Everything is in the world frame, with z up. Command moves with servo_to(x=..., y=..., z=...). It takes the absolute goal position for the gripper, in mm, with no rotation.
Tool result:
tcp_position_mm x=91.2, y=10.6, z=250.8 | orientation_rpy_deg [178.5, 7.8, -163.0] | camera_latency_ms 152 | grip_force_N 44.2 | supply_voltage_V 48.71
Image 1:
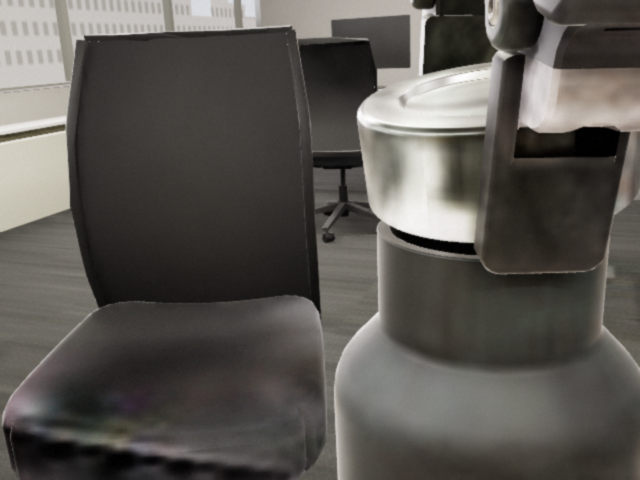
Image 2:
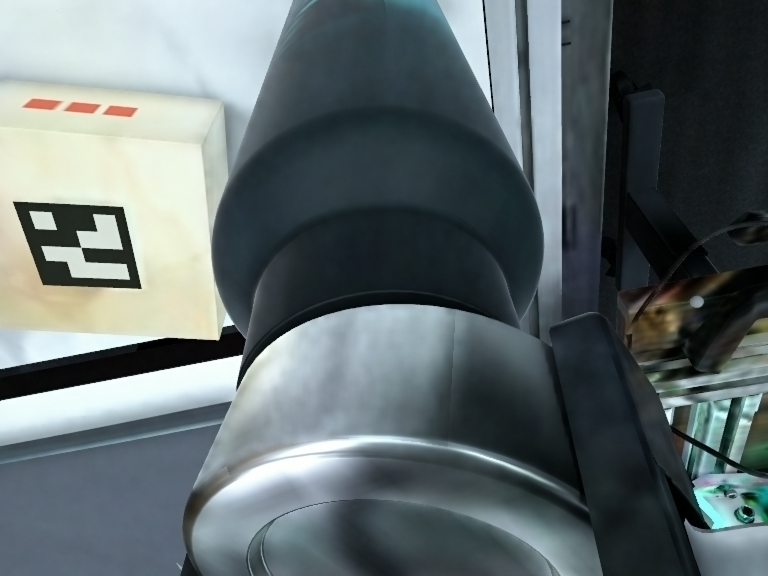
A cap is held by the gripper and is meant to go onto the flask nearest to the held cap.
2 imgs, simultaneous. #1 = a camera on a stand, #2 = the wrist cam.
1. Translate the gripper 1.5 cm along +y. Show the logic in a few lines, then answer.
Now at x=91.2, y=10.6, z=250.8
Move by x=0.0, y=15.0, z=0.0
x: 91.2 + 0.0 = 91.2
y: 10.6 + 15.0 = 25.6
z: 250.8 + 0.0 = 250.8
Final answer: servo_to(x=91.2, y=25.6, z=250.8)

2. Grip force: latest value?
44.2 N

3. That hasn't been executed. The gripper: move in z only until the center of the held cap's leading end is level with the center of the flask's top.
servo_to(x=91.2, y=10.6, z=243.3)
